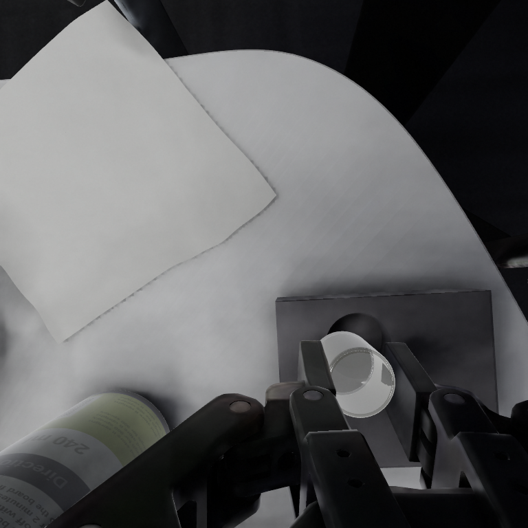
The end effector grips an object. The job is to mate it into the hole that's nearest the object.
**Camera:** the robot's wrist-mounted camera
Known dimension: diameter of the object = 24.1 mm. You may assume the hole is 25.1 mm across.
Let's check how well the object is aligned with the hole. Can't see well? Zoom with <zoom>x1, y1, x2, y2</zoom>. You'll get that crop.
<zoom>250, 280, 430, 460</zoom>
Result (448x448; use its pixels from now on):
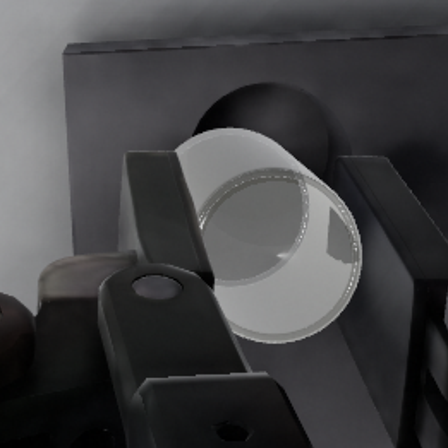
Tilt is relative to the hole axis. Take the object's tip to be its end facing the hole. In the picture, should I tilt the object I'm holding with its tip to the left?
No
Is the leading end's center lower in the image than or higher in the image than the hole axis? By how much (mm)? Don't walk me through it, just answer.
lower, 6 mm
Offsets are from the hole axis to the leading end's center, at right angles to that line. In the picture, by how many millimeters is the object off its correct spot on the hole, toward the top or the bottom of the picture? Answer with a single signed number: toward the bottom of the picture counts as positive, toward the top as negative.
+6 mm
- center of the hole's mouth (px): [269, 164]
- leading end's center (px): [230, 207]
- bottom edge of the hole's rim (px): [269, 246]
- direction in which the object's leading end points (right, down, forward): [0.00, 0.02, 1.00]
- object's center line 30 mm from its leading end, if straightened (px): [253, 250]
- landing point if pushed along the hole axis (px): [228, 204]
